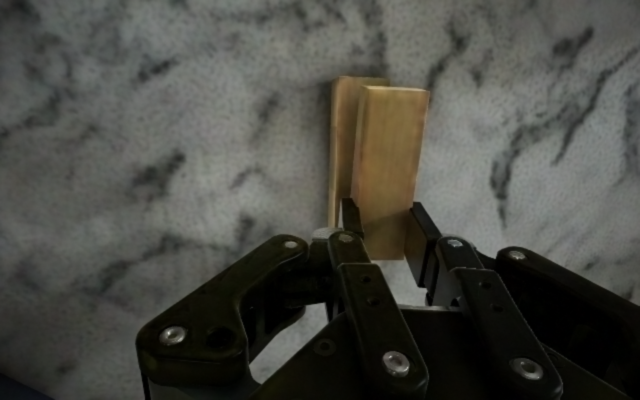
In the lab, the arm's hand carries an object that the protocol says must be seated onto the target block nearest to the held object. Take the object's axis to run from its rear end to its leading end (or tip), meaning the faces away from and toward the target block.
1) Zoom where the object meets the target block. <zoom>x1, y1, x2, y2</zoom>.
<zoom>200, 0, 480, 280</zoom>
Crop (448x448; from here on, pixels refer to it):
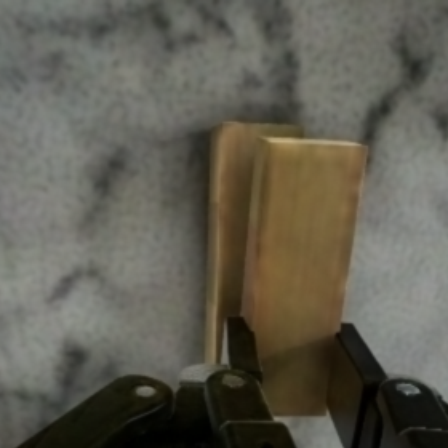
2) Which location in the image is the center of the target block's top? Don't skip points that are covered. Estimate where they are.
(259, 256)
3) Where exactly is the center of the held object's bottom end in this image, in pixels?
(286, 275)
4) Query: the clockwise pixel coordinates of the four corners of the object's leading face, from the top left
(255, 136), (348, 140), (312, 392), (233, 392)
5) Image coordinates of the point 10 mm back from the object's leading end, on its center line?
(296, 287)
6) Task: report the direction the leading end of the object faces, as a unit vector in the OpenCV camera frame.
[-0.10, -0.37, 0.92]
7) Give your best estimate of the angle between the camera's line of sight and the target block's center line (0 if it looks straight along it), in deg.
18.4
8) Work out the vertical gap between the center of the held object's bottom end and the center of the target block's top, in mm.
8.2
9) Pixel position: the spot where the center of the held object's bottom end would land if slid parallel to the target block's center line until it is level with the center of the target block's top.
(276, 271)
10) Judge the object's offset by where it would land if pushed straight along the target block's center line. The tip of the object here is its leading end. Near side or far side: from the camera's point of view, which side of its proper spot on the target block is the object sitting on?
Far side
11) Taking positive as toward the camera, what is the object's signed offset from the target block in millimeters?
-6.9 mm
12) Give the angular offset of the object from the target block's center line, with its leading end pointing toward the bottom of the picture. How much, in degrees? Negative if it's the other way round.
-10.3
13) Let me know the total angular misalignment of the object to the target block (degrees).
10.3
